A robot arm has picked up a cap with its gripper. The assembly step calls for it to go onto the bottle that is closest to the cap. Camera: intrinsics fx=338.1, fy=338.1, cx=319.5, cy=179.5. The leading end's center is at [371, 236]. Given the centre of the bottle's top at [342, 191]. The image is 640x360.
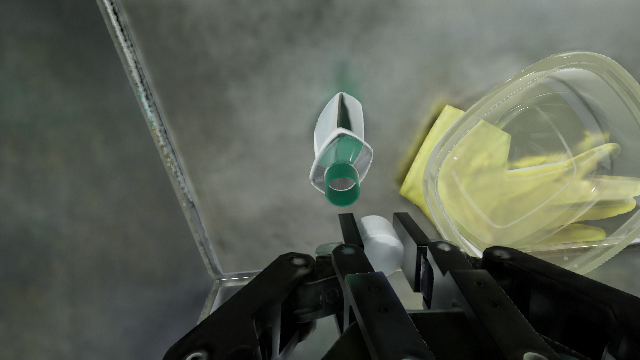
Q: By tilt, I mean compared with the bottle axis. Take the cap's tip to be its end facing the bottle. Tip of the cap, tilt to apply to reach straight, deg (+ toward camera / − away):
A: 8.1°

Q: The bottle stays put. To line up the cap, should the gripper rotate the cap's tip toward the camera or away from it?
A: Rotate the tip 8.1° toward the camera.

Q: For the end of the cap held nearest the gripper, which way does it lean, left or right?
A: right

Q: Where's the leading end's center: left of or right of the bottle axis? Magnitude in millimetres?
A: 12.1 mm right

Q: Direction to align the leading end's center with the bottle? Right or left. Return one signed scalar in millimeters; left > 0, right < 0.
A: 12.1

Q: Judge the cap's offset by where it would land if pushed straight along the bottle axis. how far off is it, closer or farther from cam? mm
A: farther, 9.0 mm

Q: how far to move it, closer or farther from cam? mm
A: closer, 9.0 mm

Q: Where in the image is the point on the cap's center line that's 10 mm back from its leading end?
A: [375, 246]

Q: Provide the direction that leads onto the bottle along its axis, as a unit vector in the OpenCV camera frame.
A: [0.02, -0.49, 0.87]

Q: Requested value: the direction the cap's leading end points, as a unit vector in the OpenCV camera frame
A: [-0.07, -0.35, 0.94]

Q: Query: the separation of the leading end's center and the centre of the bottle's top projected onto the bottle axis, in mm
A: 30.1

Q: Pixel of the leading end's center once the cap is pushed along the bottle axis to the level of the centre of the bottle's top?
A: [365, 202]
